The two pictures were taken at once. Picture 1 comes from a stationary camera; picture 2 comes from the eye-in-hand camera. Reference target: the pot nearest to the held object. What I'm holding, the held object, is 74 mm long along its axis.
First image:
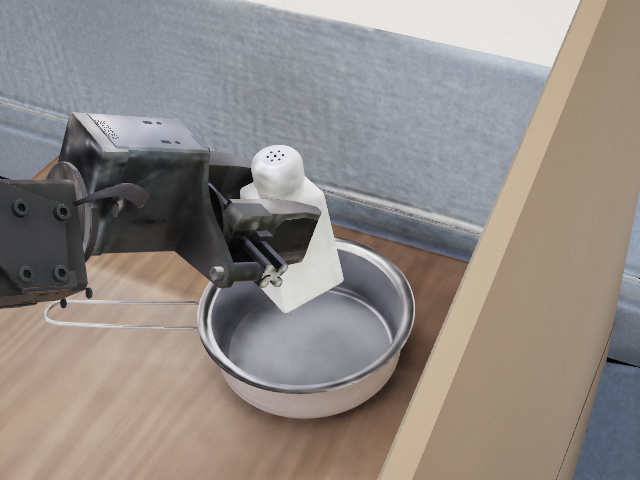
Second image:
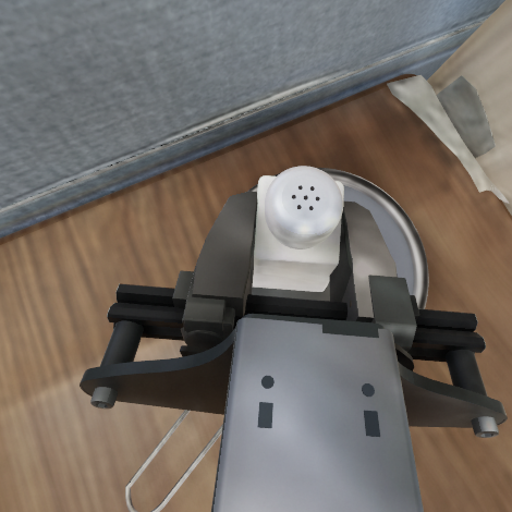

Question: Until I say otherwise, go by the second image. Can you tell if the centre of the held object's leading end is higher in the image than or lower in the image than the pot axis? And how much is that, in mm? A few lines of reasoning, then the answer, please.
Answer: Leading end at [288, 252], pot at [320, 267]
Gap along the axis ≈ 3.7 mm
Pushed straight in, it lands at [288, 254]
Its miss has a component of 12.2 px toward the top of the picture
Scale that way ≈ 2.11 px/mm
Offset = 12.2 / 2.11 = 5.8 mm
So: 5.8 mm higher
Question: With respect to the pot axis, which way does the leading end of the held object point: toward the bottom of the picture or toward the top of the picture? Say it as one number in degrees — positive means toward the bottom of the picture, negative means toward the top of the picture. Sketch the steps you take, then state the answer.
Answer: Leading end at [288, 252]
50 mm back along its center line: [298, 222]
If it were straight, that would be at [300, 215]
The difference has a component of 6.9 px toward the bottom of the picture
At about 2.88 px/mm, that's 6.9 / 2.88 = 2.4 mm
Its top leans asin(2.4 / 50) = 3° that way, so its leading end points toward the top of the picture
So: -3
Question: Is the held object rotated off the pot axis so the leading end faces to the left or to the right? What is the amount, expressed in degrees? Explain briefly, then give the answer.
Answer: Leading end at [288, 252]
50 mm back along its center line: [298, 222]
If it were straight, that would be at [300, 215]
The difference has a component of 2.3 px to the left
At about 3.03 px/mm, that's 2.3 / 3.03 = 0.8 mm
Its top leans asin(0.8 / 50) = 1° that way, so its leading end points to the right
So: 1° right
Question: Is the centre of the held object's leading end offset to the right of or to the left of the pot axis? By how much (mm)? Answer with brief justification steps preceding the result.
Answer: Leading end at [288, 252], pot at [320, 267]
Gap along the axis ≈ 3.7 mm
Pushed straight in, it lands at [288, 254]
Its miss has a component of 31.8 px to the left
Scale that way ≈ 2.16 px/mm
Offset = 31.8 / 2.16 = 14.7 mm
So: 14.7 mm left
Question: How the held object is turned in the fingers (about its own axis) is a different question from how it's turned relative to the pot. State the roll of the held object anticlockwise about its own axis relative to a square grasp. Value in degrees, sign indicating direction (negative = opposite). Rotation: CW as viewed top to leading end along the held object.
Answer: 0
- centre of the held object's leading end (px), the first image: [296, 278]
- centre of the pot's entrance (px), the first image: [305, 306]
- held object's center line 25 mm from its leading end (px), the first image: [289, 240]
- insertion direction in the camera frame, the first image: [0.05, 0.74, 0.67]
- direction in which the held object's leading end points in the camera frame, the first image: [0.10, 0.73, 0.68]
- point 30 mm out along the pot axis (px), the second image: [332, 250]
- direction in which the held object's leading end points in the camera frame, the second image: [-0.02, 0.23, 0.97]
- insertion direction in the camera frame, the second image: [-0.04, 0.27, 0.96]
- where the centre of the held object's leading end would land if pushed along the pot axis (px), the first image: [296, 284]
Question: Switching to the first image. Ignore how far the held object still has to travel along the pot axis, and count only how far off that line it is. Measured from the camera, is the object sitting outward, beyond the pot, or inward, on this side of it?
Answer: Outward
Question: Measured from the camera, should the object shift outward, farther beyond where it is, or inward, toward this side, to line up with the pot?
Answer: Inward
